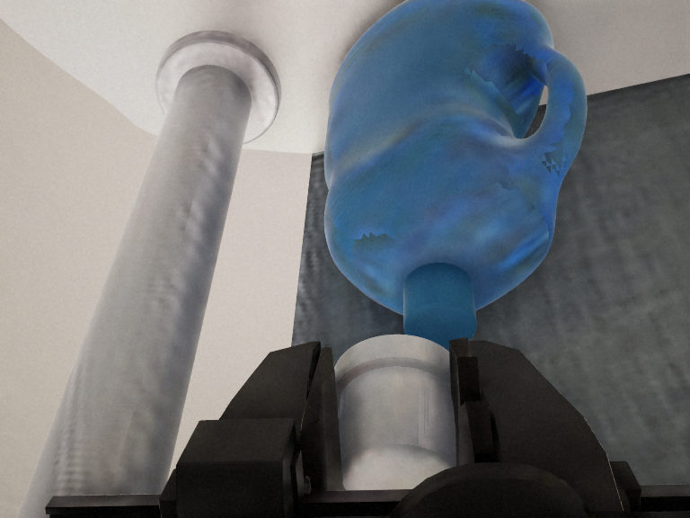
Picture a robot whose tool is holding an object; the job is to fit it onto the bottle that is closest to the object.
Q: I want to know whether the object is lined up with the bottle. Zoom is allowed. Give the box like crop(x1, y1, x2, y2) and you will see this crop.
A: crop(220, 208, 530, 518)
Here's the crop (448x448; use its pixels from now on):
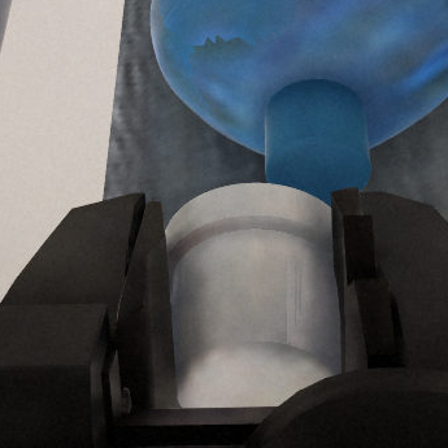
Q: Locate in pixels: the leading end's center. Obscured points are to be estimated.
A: (256, 246)
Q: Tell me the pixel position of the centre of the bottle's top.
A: (318, 174)
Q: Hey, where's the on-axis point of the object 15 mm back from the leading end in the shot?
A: (256, 337)
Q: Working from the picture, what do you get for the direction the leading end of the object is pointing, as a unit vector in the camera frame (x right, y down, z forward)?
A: [0.05, -0.63, 0.77]
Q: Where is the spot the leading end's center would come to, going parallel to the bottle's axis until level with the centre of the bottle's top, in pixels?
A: (255, 162)
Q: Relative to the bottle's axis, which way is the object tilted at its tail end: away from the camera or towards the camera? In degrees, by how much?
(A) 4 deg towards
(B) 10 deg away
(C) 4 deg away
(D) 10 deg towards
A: A
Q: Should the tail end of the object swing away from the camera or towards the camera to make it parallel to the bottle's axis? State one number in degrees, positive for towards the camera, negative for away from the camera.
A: -4
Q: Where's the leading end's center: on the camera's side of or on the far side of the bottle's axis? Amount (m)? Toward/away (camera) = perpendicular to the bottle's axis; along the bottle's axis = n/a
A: 0.003 m to the camera's side
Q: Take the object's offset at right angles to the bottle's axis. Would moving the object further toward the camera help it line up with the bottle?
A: No
